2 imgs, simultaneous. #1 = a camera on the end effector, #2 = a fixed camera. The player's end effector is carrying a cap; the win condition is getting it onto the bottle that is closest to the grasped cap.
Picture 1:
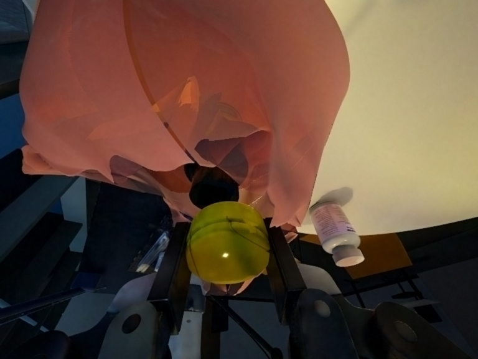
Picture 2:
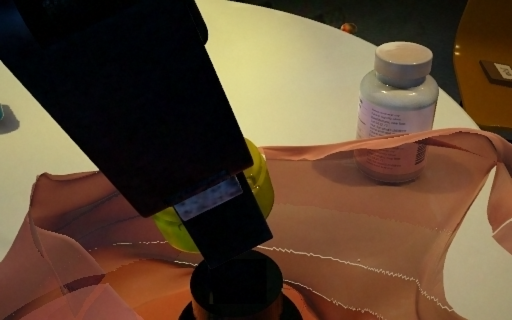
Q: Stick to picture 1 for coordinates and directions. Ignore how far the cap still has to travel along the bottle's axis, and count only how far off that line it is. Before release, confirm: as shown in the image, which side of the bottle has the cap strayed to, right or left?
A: Right
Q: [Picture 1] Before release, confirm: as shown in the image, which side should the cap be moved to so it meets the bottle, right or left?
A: Left
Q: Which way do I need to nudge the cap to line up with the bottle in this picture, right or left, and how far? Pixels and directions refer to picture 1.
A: Left, 8.9 mm
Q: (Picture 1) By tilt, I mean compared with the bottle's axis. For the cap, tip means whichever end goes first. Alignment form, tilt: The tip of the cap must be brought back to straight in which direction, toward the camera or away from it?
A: The tip must be brought back 14.7° toward the camera.
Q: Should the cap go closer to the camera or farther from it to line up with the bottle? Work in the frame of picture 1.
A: Farther
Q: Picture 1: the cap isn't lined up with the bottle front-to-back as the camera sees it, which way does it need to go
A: back, away from the camera
